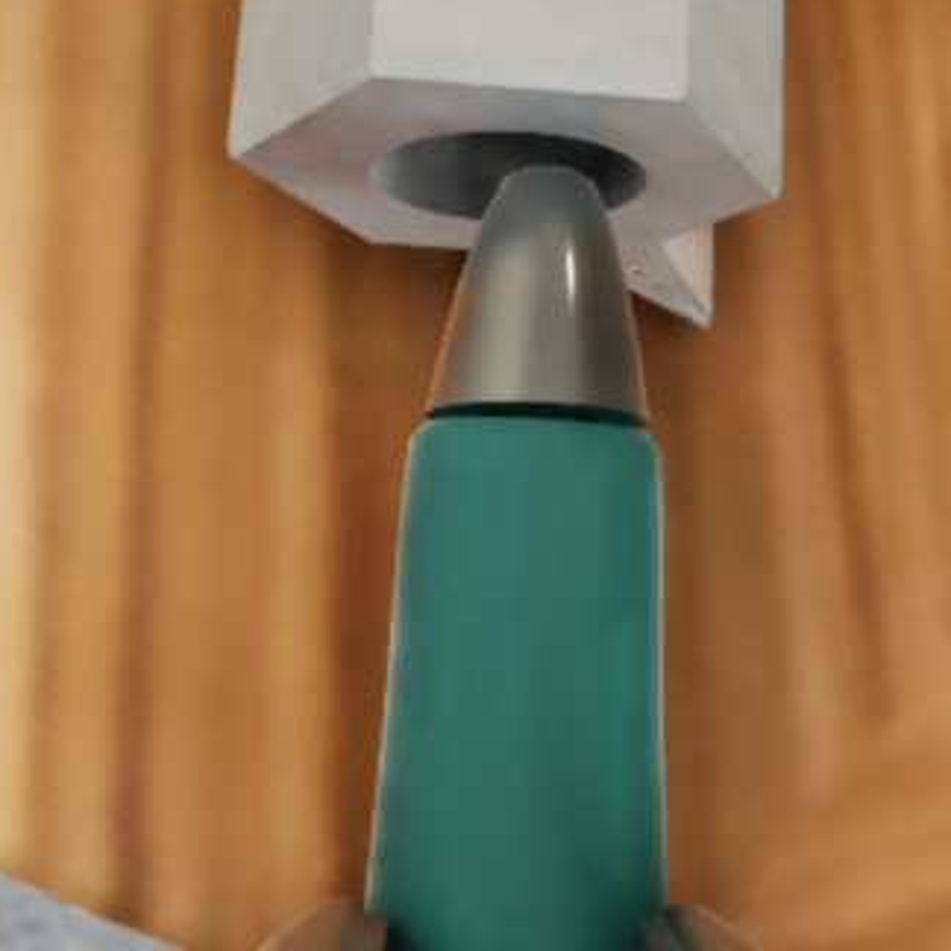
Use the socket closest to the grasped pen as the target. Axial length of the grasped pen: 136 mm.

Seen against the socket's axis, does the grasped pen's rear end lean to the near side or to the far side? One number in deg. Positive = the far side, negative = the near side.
+4

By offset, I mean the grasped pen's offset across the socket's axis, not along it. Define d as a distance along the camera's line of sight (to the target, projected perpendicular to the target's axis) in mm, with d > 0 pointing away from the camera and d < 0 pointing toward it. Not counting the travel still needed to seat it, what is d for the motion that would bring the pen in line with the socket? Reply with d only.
4.2

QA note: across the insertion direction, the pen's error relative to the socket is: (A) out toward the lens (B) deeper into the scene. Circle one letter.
A

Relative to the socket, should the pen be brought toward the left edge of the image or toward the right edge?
It should be brought toward the left edge.

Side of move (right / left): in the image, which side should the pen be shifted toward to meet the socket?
Left

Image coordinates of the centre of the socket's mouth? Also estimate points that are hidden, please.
(508, 179)

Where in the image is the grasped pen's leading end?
(548, 175)

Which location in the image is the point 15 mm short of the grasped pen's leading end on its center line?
(531, 546)

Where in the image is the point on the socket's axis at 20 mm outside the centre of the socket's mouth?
(483, 652)

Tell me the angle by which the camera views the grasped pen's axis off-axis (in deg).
73

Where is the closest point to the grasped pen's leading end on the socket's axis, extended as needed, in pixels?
(507, 206)

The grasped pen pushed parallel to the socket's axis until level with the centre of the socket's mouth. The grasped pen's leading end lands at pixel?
(550, 146)
